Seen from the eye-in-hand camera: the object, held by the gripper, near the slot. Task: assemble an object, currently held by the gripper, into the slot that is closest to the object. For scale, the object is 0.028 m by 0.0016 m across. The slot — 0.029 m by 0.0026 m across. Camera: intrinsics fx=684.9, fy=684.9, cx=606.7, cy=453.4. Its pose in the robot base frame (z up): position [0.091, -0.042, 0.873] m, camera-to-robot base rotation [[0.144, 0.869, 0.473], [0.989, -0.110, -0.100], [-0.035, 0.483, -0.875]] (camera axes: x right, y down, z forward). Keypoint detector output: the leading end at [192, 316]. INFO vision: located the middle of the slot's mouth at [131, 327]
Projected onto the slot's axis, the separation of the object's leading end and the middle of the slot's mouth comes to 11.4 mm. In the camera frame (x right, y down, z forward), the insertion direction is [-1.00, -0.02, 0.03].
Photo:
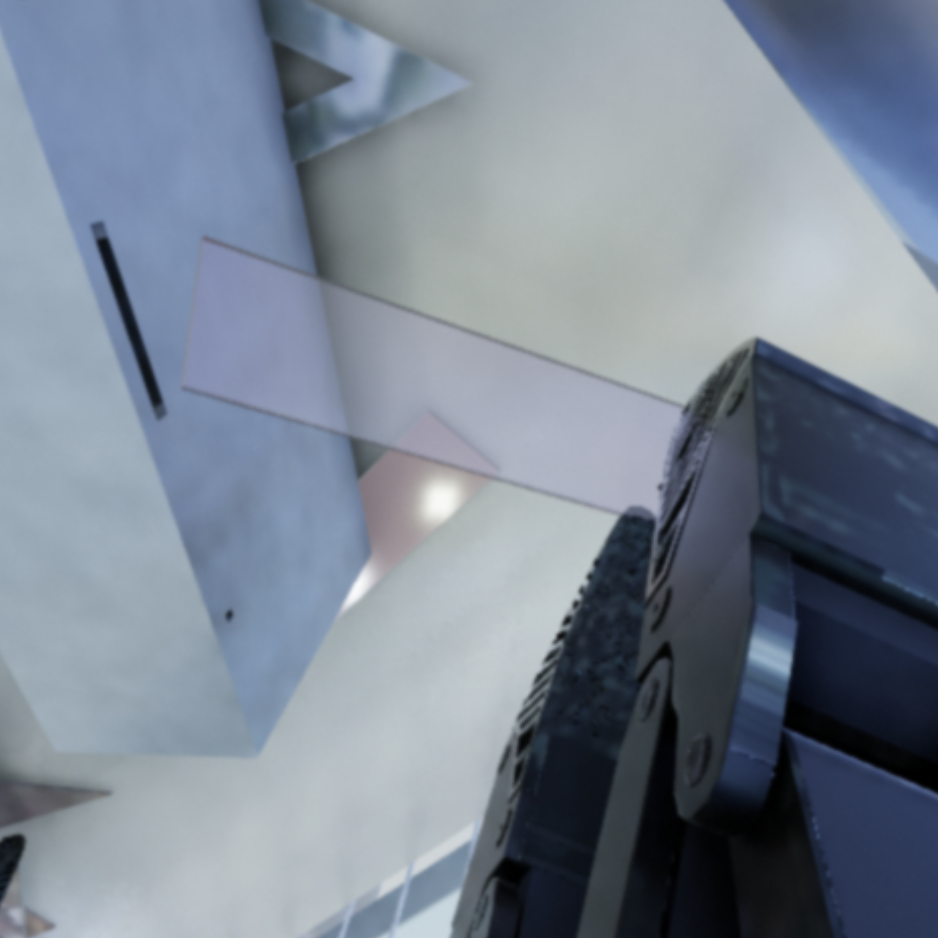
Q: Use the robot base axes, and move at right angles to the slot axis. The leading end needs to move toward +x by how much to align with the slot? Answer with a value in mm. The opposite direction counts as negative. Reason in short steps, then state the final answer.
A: Move toward the bottom of the picture ≈ 1.8 mm, along [0.94, -0.14, 0.32]
Move away from the viewer ≈ 1.4 mm, along [0.31, -0.05, -0.95]
x: 1.8 × 0.94 + 1.4 × 0.31 = 2.1 mm
=> 2.1
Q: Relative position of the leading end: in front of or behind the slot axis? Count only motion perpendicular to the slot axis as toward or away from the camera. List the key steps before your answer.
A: Leading end at [192, 316], slot at [131, 327]
Gap along the axis ≈ 11.4 mm
Pushed straight in, it lands at [124, 315]
Its miss has a component of 6.0 px toward the viewer
Scale that way ≈ 4.31 px/mm
Offset = 6.0 / 4.31 = 1.4 mm
=> in front
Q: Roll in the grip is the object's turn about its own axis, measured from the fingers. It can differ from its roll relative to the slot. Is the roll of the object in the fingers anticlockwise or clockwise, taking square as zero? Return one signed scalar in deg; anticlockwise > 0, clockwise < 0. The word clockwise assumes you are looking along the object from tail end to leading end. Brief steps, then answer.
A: Across its leading end, its midline runs from [182, 387] to [202, 237]
Square in the fingers, that would run from [184, 384] to [200, 239]
So it's rolled about 4° clockwise
=> -4
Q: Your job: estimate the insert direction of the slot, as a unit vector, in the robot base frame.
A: [-0.15, -0.99, 0.00]
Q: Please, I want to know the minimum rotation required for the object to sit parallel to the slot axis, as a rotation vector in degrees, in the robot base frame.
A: [9, -1, 23]
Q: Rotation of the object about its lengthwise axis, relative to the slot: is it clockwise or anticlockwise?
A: anticlockwise
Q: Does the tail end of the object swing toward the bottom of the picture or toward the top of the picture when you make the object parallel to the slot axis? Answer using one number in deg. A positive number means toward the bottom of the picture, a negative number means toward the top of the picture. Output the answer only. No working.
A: -19
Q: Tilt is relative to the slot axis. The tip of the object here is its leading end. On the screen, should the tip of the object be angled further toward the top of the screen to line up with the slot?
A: No
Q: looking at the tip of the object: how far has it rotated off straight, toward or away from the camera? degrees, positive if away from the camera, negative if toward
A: -17°
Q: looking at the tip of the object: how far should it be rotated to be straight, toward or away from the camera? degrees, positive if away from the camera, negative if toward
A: +17°
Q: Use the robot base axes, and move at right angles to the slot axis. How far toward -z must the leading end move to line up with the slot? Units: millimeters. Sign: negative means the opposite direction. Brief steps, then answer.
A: Move toward the bottom of the picture ≈ 1.8 mm, along [0.94, -0.14, 0.32]
Move away from the viewer ≈ 1.4 mm, along [0.31, -0.05, -0.95]
z: 1.8 × 0.32 + 1.4 × -0.95 = -0.8 mm
=> 0.8
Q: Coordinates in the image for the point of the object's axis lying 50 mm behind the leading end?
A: [483, 409]
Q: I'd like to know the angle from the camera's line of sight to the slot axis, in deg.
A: 54°
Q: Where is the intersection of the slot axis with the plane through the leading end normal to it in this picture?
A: [198, 327]
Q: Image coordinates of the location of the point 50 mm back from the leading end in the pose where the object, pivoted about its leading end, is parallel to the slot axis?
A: [492, 320]
